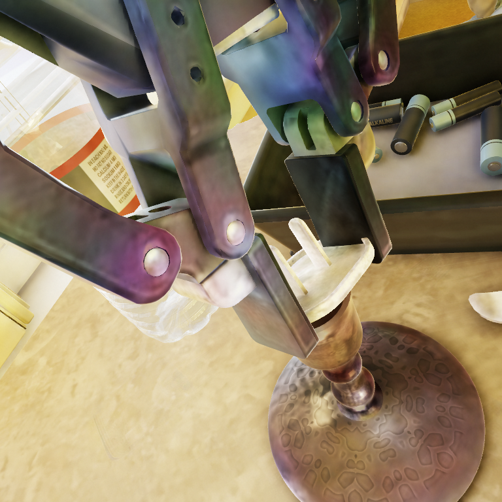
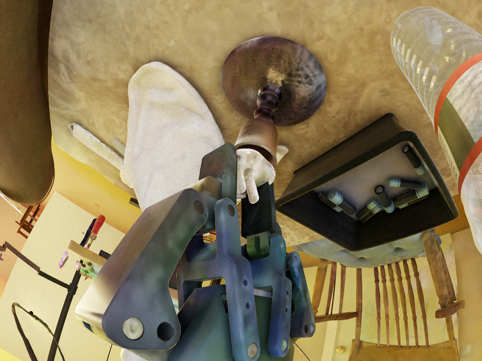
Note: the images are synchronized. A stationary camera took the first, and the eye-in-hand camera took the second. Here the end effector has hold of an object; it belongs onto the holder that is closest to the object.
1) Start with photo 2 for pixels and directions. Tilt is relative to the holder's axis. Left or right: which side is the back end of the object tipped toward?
Right

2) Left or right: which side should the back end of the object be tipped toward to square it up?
Left
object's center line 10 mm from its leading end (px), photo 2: [245, 185]
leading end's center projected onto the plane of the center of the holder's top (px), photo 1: [322, 299]

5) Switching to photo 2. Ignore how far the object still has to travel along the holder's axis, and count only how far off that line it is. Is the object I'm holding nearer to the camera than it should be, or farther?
It's farther than it should be.

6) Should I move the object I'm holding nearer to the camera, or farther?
I should move it nearer.
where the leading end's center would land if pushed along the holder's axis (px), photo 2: [245, 163]
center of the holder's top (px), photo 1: [304, 296]
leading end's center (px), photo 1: [314, 282]
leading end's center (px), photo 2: [242, 173]
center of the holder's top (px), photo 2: [253, 159]
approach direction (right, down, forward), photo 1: [0.38, 0.64, 0.66]

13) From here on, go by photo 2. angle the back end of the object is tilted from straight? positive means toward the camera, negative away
+11°
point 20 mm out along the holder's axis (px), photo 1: [283, 256]
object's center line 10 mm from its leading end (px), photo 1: [297, 256]

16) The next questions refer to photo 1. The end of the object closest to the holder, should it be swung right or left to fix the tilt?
It should be swung left.

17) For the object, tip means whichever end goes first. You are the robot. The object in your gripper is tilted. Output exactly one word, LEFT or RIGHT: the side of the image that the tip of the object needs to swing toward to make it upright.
LEFT

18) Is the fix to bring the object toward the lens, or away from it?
Away from the lens, 4.4 mm.

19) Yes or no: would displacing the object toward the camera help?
No
